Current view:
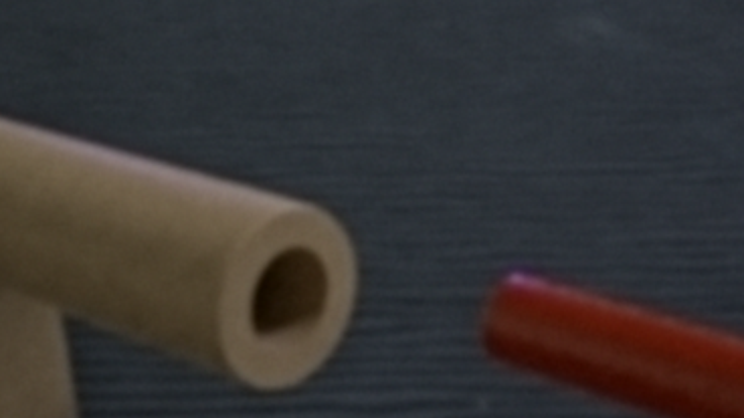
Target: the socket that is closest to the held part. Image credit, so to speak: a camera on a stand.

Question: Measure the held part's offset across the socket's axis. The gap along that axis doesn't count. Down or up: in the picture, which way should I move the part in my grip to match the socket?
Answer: down

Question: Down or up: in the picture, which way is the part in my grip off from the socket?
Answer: up

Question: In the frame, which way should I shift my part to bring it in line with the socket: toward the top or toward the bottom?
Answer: bottom

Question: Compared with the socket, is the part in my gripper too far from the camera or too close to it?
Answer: It's too far from the camera.
